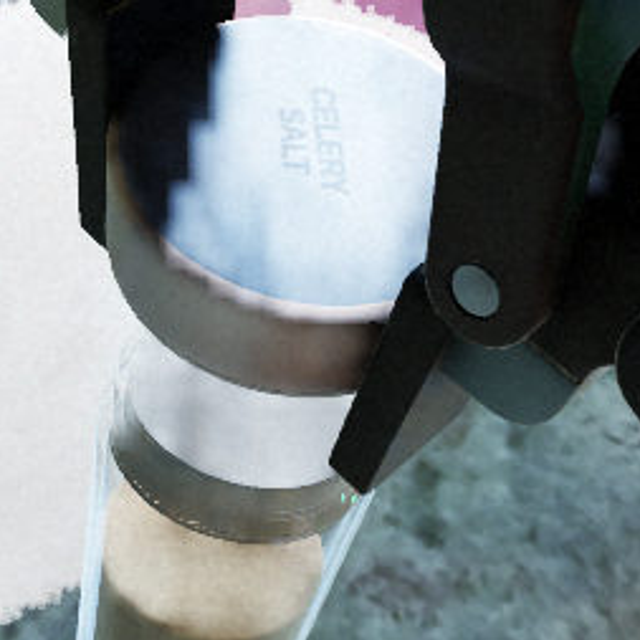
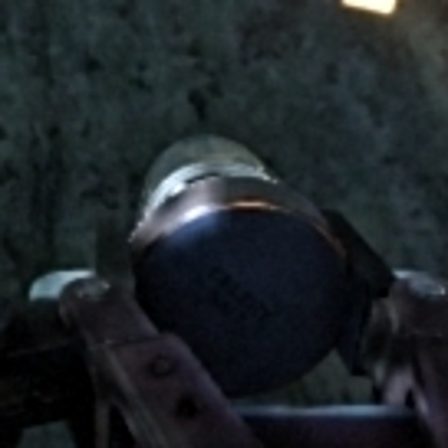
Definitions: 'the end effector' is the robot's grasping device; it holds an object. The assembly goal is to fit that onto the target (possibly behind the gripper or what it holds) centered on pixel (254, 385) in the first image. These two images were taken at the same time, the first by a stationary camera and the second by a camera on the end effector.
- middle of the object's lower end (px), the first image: (291, 247)
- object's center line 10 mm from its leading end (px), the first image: (306, 184)
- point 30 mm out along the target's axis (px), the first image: (305, 198)
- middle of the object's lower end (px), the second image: (228, 273)
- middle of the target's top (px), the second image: (220, 246)
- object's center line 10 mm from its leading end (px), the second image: (236, 295)
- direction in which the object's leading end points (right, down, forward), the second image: [-0.01, -0.35, 0.94]
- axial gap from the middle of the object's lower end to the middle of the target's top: 23.5 mm
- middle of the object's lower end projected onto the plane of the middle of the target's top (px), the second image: (220, 248)
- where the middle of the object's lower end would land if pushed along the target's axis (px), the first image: (253, 387)
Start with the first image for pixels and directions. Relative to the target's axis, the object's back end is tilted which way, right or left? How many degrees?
left, 1°
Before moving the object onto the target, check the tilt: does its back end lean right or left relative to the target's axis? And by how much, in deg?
left, 1°
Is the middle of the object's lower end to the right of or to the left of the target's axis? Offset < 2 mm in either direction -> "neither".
neither
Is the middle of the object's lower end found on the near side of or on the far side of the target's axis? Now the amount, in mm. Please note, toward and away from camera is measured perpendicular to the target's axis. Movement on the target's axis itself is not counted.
near side, 0.4 mm
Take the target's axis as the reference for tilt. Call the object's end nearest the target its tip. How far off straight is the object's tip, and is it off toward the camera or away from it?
12°, away from the camera
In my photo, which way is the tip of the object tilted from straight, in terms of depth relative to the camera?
Away from the camera
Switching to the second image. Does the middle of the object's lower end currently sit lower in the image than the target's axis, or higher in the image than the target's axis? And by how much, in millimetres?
lower, 0.4 mm
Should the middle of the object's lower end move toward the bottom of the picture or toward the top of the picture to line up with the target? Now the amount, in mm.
up, 0.4 mm
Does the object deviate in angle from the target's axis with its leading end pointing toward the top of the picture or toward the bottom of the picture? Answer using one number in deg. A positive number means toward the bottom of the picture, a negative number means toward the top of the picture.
-11
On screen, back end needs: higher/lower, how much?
Higher, 11°
